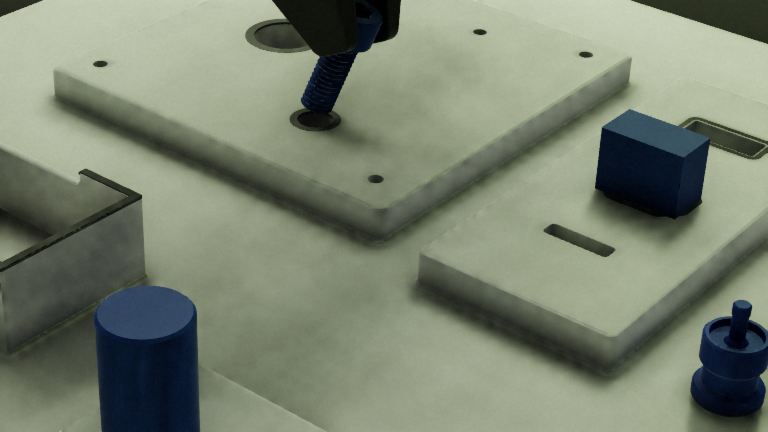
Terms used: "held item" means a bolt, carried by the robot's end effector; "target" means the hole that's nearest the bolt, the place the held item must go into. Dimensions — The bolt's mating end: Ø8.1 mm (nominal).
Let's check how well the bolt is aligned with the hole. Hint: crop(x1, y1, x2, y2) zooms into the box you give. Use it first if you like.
crop(230, 20, 360, 150)
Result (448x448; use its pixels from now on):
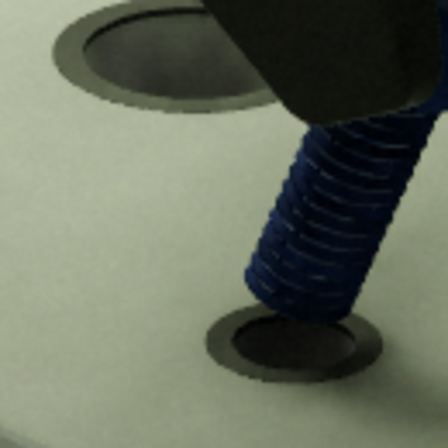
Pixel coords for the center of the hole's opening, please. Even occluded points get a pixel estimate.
(294, 341)
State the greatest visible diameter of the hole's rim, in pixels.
124 px
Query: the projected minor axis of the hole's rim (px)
57 px
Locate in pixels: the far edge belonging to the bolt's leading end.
(298, 263)
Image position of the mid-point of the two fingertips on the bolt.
(439, 93)
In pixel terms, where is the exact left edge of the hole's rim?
(231, 340)
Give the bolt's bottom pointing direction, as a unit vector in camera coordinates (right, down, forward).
[-0.37, 0.76, 0.54]
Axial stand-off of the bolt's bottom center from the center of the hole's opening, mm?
3.5 mm
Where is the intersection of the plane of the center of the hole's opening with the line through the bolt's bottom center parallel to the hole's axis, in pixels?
(296, 338)
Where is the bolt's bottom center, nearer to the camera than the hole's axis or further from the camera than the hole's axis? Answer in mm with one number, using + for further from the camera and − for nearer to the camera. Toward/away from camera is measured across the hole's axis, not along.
+0.6
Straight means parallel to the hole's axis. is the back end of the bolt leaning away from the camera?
no
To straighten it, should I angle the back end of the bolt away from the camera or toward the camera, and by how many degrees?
Away from the camera, 5 degrees
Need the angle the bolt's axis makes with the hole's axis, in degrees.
20°
